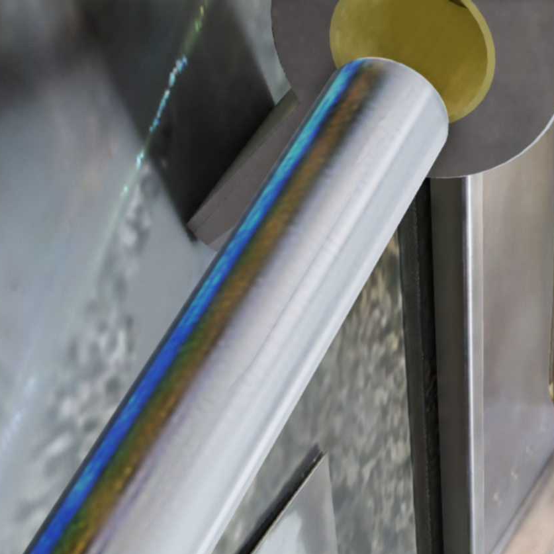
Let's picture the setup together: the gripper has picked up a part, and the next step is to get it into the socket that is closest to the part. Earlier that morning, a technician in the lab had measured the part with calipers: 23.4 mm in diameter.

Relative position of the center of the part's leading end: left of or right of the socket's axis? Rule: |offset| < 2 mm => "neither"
Right
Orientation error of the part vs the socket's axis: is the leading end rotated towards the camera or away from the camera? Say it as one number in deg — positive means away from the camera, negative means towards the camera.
-6
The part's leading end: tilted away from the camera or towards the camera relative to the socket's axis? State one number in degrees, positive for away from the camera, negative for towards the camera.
-6
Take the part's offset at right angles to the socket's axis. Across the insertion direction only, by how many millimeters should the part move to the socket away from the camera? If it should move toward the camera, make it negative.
-3.8 mm
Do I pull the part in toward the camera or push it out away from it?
Pull it in toward the camera, 3.8 mm.
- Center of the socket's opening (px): (408, 53)
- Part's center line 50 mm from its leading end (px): (254, 329)
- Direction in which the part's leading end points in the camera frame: [0.50, -0.81, 0.31]
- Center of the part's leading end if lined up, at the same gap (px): (385, 87)
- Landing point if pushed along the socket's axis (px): (410, 75)
